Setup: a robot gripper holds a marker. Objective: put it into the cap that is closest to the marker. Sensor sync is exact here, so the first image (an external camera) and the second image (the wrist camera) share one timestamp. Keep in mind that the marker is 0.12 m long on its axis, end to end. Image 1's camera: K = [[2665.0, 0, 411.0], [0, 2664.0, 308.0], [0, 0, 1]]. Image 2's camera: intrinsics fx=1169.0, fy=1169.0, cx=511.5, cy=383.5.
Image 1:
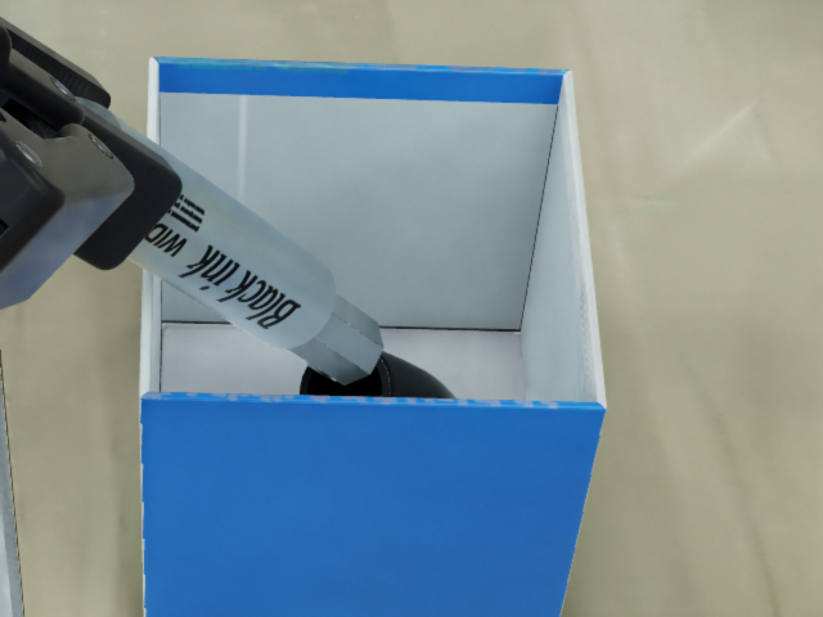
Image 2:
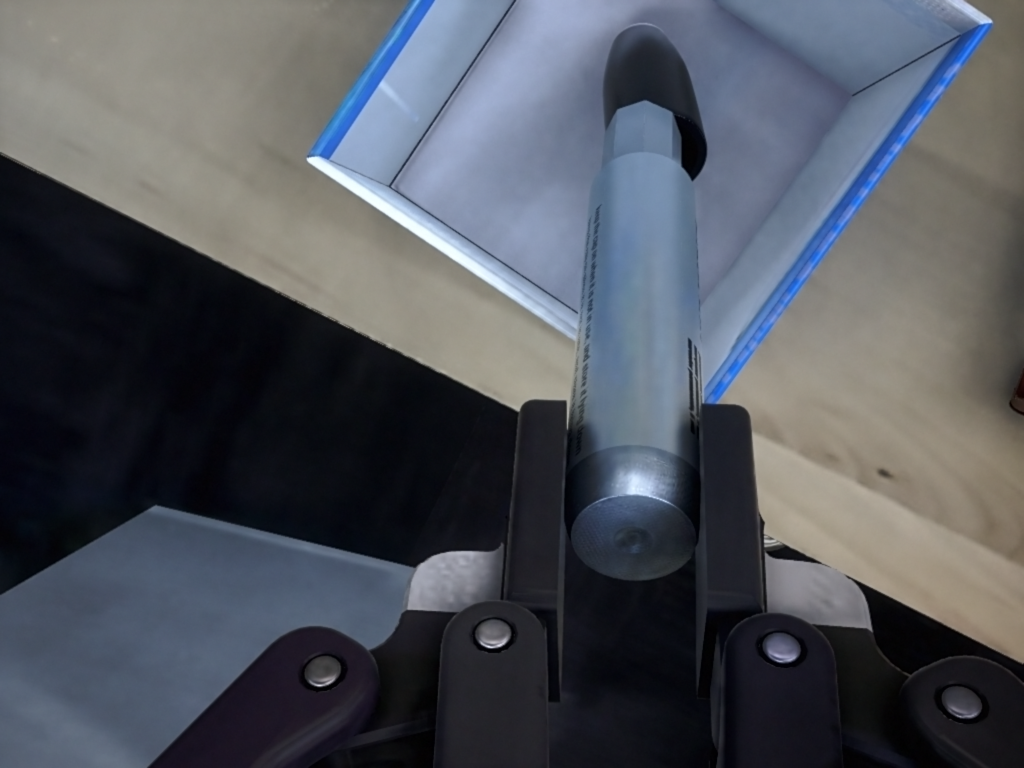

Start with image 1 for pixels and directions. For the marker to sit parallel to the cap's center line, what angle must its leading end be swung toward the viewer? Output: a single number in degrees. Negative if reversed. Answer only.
-3.4

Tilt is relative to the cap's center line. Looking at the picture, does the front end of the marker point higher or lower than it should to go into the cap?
lower

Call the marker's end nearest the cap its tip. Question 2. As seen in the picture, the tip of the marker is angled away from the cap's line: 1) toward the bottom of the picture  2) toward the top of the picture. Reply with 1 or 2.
1

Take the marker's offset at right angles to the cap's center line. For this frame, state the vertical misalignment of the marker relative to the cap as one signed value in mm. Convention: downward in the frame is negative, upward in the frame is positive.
+9 mm

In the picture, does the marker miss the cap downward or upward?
It misses upward in the picture.
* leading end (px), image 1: (349, 348)
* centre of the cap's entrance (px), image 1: (344, 390)
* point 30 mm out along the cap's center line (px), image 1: (278, 366)
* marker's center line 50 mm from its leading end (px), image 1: (235, 272)
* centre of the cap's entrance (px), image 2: (657, 156)
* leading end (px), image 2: (642, 135)
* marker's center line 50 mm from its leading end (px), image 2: (638, 264)
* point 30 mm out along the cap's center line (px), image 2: (670, 237)
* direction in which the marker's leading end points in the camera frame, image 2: [0.10, -0.64, 0.76]
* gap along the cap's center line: 4 mm
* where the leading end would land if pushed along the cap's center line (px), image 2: (641, 125)
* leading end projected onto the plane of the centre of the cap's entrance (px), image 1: (357, 351)
